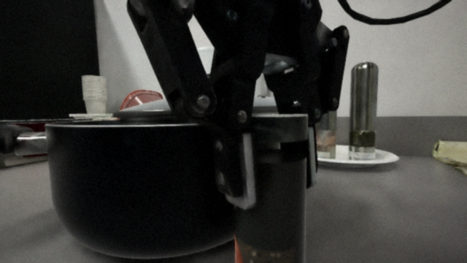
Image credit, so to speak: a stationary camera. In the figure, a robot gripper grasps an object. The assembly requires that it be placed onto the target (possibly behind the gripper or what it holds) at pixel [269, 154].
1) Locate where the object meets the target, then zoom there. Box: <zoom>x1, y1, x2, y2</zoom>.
<zoom>210, 60, 350, 200</zoom>
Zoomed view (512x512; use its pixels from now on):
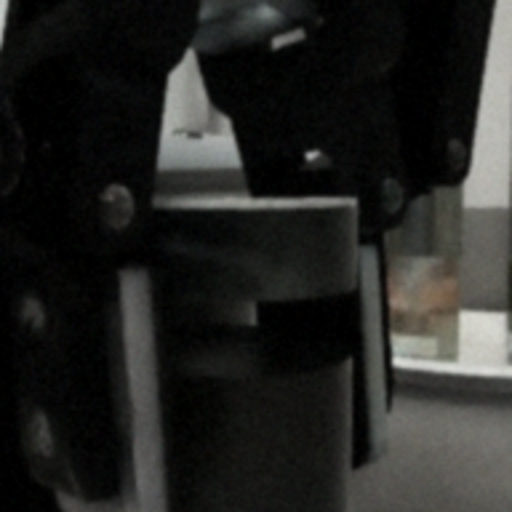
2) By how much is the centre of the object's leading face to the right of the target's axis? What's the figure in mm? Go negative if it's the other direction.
0.2
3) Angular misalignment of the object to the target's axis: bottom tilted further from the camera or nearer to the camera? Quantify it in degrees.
0°
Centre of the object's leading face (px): x=217, y=283
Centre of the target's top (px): x=215, y=345
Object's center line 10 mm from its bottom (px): x=217, y=218
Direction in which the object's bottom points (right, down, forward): [0.01, 1.00, 0.08]
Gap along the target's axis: 9.7 mm
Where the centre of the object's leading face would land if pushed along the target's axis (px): x=217, y=345
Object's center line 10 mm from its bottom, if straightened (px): x=217, y=218
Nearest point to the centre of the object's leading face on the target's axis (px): x=216, y=283
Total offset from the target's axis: 0.5 mm
